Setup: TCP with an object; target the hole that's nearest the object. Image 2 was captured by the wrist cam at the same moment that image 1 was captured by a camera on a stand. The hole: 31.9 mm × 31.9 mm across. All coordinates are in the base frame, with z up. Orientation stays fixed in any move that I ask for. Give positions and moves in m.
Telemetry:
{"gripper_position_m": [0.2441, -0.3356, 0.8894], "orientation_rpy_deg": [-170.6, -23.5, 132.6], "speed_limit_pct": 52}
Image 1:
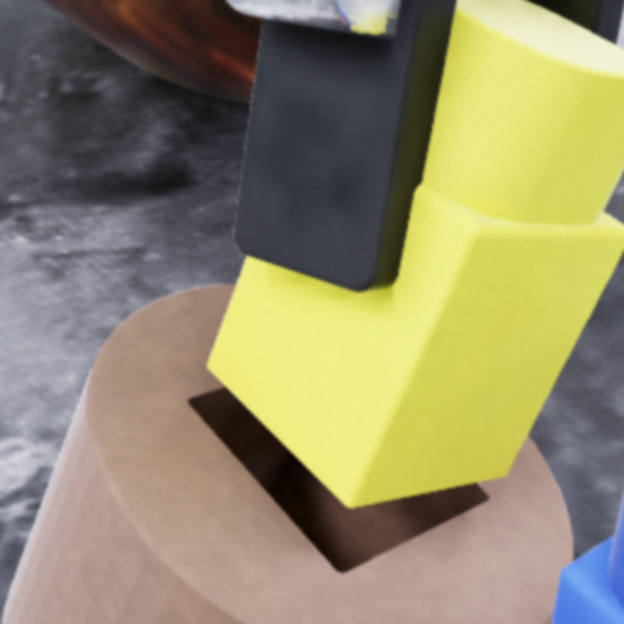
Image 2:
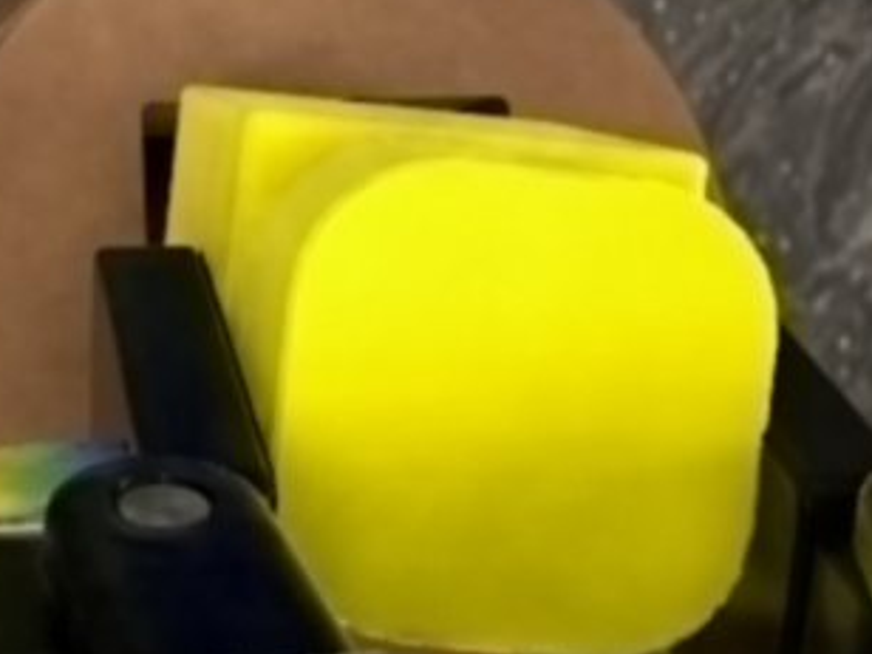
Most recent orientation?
[-170.6, -23.5, 132.6]
